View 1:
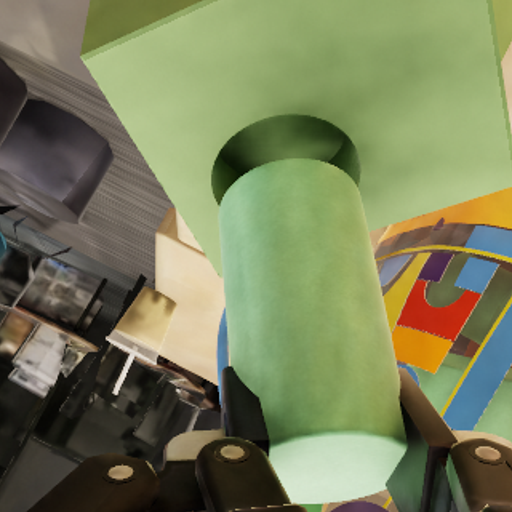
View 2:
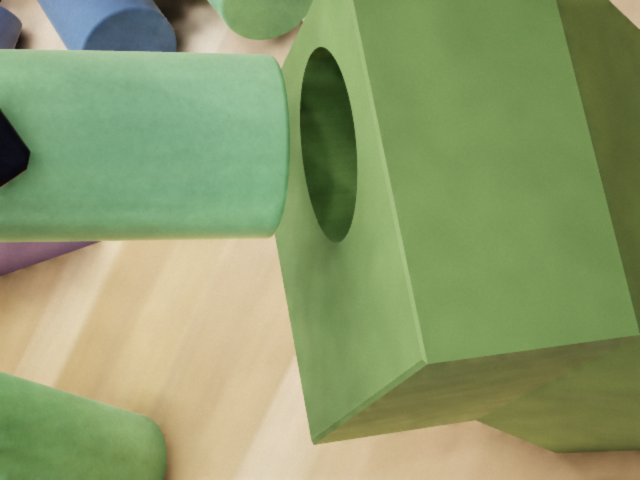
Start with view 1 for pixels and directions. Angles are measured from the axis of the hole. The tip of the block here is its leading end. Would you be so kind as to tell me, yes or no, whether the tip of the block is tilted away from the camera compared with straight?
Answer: No

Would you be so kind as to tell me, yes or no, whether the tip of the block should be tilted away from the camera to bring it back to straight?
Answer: Yes

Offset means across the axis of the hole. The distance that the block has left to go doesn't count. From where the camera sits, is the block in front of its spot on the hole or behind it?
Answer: behind

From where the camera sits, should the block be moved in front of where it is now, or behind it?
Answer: in front

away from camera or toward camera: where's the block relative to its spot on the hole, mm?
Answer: away from camera, 0.7 mm
